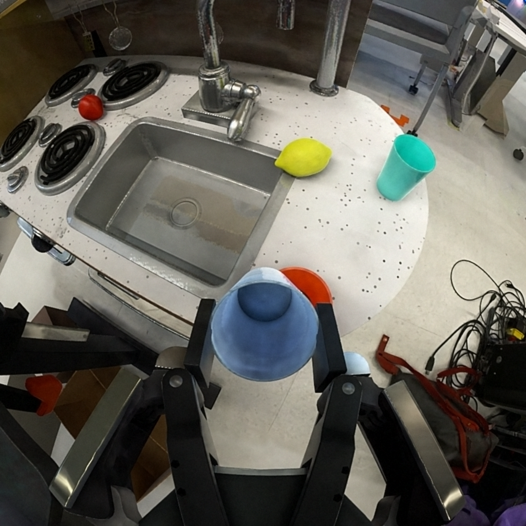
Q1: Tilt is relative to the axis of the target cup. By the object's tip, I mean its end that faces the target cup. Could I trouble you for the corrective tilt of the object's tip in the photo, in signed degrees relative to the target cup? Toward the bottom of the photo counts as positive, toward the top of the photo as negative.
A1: +25°

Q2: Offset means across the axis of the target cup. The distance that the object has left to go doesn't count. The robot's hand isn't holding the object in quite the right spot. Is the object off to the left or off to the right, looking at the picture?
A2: It's off to the left.

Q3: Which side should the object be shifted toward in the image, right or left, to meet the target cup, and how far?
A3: Right, 23 mm

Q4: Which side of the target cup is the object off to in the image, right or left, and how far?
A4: Left, 23 mm

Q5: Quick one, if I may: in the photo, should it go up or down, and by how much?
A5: Down, 3 mm

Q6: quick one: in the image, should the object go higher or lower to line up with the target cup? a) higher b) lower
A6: b

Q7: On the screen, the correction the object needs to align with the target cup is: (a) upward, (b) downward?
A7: (b) downward
